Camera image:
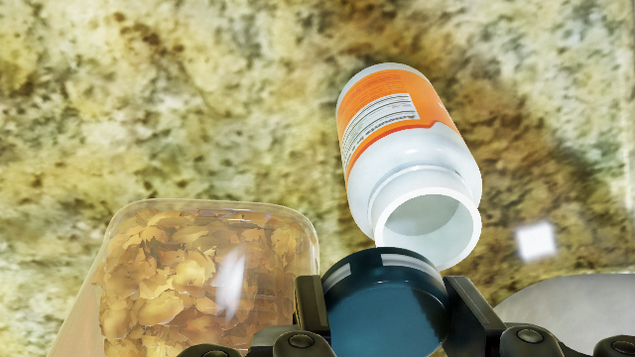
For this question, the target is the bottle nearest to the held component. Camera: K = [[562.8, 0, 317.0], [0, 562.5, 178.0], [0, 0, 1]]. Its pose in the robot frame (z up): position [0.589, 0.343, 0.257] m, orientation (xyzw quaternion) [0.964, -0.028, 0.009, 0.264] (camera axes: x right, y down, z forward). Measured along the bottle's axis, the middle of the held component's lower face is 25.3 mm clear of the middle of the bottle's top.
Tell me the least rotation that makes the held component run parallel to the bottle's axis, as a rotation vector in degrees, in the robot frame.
[-4, -1, 0]
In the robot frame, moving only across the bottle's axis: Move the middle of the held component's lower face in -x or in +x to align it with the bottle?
+x
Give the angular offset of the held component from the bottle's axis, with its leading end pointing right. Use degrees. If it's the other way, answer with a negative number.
-0.3
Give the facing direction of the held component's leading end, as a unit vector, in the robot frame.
[-0.02, 0.06, -1.00]
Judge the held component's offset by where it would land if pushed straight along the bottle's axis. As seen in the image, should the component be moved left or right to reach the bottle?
Right
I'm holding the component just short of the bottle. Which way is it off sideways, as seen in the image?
Left.
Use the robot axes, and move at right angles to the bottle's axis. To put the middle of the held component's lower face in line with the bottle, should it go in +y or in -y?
+y
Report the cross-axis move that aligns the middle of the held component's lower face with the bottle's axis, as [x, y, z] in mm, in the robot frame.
[19.8, 3.1, 0.0]
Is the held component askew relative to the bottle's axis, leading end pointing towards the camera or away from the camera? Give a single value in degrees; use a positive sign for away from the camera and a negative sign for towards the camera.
-3.9
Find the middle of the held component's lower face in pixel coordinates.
[379, 294]
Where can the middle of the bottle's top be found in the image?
[427, 232]
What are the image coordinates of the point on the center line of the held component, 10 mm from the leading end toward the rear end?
[384, 319]
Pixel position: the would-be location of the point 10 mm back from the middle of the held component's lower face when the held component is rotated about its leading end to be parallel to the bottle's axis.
[383, 318]
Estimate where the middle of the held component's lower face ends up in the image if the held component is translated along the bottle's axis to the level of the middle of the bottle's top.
[369, 243]
